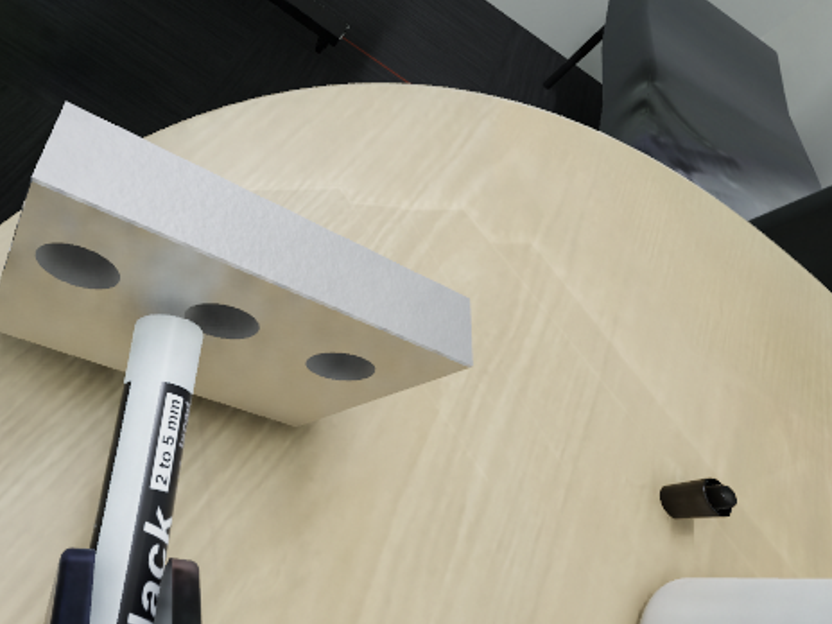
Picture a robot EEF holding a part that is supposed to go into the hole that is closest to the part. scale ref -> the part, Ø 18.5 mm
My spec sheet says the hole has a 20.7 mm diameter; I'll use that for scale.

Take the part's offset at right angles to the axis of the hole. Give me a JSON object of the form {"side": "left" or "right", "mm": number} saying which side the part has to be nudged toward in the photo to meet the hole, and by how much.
{"side": "right", "mm": 13.3}
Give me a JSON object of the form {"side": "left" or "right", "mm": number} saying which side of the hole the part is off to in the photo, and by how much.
{"side": "left", "mm": 13.3}
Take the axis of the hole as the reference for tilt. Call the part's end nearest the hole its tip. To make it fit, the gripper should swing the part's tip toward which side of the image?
Right
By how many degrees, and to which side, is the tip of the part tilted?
3° to the left
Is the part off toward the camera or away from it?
away
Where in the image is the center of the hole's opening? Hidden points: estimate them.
(221, 322)
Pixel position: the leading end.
(169, 329)
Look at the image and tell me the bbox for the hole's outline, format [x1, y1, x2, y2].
[184, 303, 259, 339]
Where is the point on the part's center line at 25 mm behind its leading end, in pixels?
(152, 419)
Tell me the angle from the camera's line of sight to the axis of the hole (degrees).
64
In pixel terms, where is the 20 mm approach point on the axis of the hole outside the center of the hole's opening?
(207, 391)
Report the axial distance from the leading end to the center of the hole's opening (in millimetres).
3.7
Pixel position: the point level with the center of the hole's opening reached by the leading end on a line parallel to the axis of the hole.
(172, 317)
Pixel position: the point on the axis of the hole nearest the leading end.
(219, 334)
